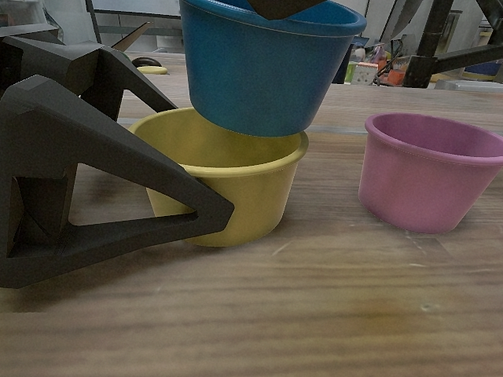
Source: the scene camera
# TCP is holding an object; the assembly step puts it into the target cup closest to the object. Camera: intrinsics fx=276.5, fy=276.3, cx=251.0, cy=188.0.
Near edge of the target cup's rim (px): (213, 167)
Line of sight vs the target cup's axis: 70 deg
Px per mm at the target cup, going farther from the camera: 0.7
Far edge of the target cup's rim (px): (223, 107)
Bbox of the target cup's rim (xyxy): [133, 107, 301, 167]
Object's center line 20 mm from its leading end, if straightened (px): (255, 63)
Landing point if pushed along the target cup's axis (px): (251, 122)
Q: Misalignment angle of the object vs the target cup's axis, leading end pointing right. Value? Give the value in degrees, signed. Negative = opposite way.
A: -6
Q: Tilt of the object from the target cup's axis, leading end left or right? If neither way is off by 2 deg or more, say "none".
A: Left
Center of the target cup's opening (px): (219, 130)
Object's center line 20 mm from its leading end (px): (259, 65)
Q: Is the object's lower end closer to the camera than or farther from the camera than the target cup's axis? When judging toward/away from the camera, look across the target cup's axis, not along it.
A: Farther
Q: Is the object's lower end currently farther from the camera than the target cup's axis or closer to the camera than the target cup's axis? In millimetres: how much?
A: 14.0 mm farther
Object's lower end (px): (252, 103)
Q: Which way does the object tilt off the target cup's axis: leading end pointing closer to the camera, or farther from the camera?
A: Farther
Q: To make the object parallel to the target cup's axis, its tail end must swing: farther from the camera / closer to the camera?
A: Farther
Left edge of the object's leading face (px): (189, 94)
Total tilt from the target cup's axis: 13 deg
